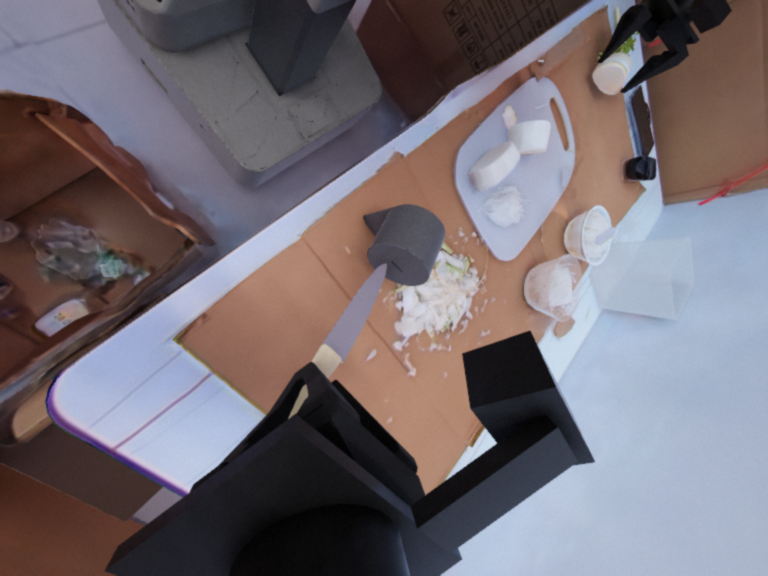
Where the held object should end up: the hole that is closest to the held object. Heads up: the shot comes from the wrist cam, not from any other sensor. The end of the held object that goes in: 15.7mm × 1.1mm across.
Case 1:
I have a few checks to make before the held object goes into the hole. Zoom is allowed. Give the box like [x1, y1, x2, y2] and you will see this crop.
[320, 240, 420, 340]
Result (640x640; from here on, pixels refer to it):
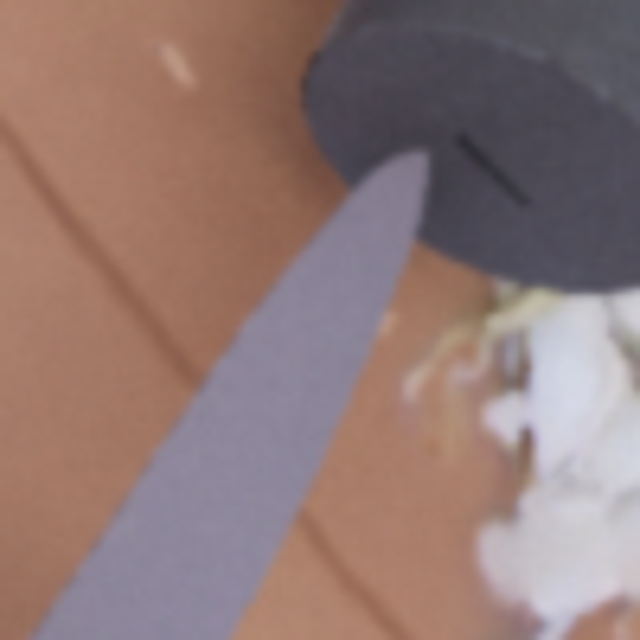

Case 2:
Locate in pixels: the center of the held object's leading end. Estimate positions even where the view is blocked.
[424, 153]

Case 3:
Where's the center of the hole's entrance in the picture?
[494, 171]

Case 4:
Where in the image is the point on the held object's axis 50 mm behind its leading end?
[278, 395]

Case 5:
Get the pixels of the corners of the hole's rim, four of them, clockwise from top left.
[454, 138], [463, 136], [533, 204], [524, 206]

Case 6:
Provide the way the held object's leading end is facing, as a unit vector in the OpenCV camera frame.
[0.39, -0.69, 0.62]

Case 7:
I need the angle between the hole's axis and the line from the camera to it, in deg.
59°

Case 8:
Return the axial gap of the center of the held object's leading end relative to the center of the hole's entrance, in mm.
3 mm

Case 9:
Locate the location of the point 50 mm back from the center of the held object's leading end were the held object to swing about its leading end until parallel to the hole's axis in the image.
[281, 438]

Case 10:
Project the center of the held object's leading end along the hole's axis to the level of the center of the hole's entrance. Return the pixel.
[433, 135]

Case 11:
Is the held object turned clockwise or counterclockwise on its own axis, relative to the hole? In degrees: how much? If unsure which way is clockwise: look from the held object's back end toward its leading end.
Hard to tell from this view: somewhere between 9° clockwise and 19° counterclockwise. A closer look or another angle would help.

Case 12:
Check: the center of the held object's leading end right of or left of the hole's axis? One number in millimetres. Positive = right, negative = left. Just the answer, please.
-11

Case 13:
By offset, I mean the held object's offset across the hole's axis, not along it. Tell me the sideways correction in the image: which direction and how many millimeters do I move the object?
Right, 11 mm

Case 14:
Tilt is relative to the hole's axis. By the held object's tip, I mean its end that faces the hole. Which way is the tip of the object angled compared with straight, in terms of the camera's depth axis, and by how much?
Away from the camera, 12°

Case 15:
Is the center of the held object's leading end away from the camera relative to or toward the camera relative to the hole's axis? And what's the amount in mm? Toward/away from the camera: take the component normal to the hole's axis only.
Toward, 2 mm
